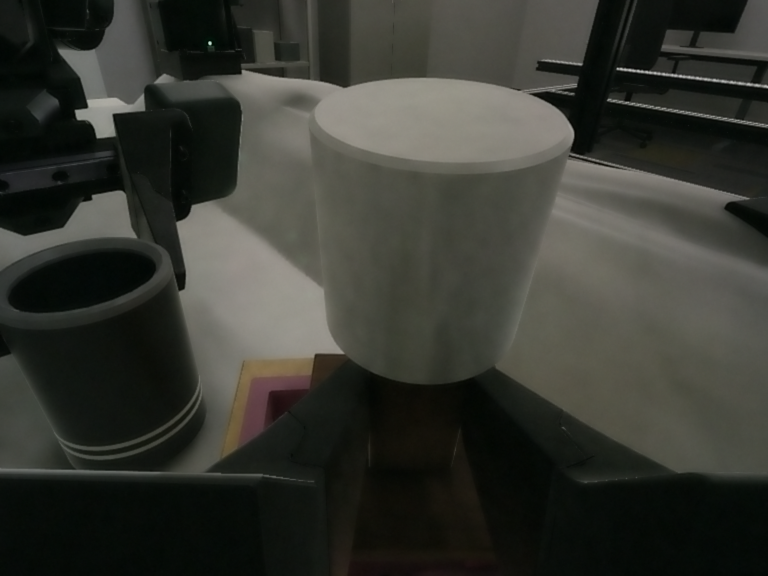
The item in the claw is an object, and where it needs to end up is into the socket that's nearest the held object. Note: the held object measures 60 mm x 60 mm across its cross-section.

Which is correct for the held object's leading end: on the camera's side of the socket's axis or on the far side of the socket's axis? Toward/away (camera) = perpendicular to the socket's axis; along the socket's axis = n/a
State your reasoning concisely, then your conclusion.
Bottom at [407, 447], socket at [364, 462]
Gap along the axis ≈ 5.8 mm
Pushed straight in, it lands at [405, 460]
Its miss has a component of 5.7 px away from the camera
Scale that way ≈ 2.91 px/mm
Offset = 5.7 / 2.91 = 2.0 mm
Answer: Far side
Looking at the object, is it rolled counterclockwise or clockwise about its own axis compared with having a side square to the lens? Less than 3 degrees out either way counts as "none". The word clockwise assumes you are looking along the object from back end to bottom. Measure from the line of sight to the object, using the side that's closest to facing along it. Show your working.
Across its bottom, its midline runs from [304, 447] to [509, 448]
Square to the camera, that would run from [307, 435] to [511, 461]
So it's rolled about 8° counterclockwise
Answer: Counterclockwise
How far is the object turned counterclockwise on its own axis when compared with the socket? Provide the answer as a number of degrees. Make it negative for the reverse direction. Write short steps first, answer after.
Across its bottom, its midline runs from [304, 447] to [509, 448]
Matched to the socket, that would run from [303, 456] to [506, 439]
So it's rolled about 6° clockwise
Answer: -6
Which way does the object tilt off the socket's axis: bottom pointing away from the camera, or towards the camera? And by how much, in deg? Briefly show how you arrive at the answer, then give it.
If it were straight, the object would be seen about 38° from end-on
It's seen about 31° from end-on
Its back end leans 38 - 31 = 7° towards the camera, so its bottom points away from the camera
Answer: 7 degrees away
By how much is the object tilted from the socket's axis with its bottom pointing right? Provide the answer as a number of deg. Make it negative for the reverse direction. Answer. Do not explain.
1
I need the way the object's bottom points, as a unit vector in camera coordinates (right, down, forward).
[-0.02, 0.77, 0.64]
